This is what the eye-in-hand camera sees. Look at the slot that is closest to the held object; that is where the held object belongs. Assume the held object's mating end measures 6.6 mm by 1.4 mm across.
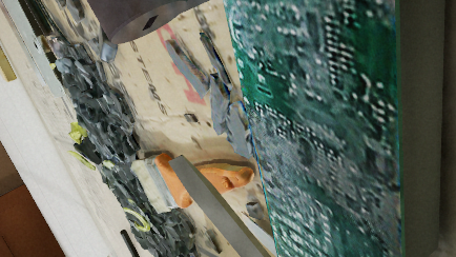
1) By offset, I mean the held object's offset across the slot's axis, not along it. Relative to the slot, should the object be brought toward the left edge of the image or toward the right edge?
It should be brought toward the right edge.
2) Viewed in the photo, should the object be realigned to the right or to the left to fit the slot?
Right
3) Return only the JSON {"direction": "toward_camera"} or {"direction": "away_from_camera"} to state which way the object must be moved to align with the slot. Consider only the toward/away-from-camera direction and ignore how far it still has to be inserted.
{"direction": "away_from_camera"}
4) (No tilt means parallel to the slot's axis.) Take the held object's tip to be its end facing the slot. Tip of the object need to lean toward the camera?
No
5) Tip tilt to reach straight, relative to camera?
8° away from the camera.
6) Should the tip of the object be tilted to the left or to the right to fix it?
The tip should be tilted to the right.
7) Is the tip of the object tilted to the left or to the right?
The tip is tilted to the left.
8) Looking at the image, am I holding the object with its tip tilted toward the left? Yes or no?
Yes
